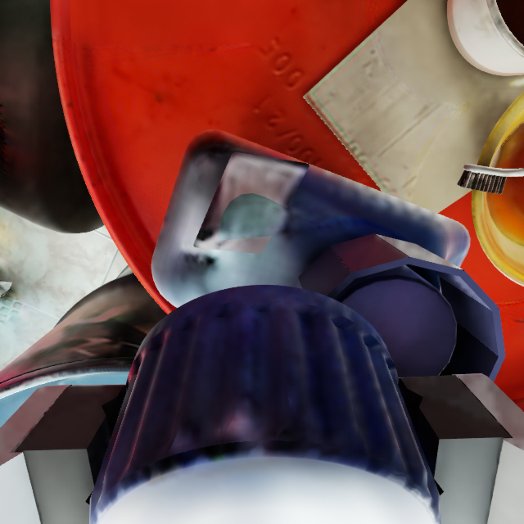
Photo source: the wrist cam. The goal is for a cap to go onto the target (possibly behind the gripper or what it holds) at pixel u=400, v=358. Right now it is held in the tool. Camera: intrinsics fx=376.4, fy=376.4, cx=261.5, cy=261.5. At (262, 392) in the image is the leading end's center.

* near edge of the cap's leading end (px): (210, 292)
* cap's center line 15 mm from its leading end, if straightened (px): (263, 452)
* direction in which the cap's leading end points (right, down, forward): [-0.01, -0.50, 0.87]
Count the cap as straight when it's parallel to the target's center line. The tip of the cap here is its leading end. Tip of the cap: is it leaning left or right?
Right.
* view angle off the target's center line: 35°
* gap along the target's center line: 7 mm
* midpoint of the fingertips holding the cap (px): (263, 407)
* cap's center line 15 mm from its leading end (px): (264, 470)
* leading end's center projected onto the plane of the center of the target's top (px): (262, 373)
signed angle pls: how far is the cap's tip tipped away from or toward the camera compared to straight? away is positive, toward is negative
-14°
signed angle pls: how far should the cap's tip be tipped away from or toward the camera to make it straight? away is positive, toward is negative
+14°
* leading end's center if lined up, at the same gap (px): (412, 376)
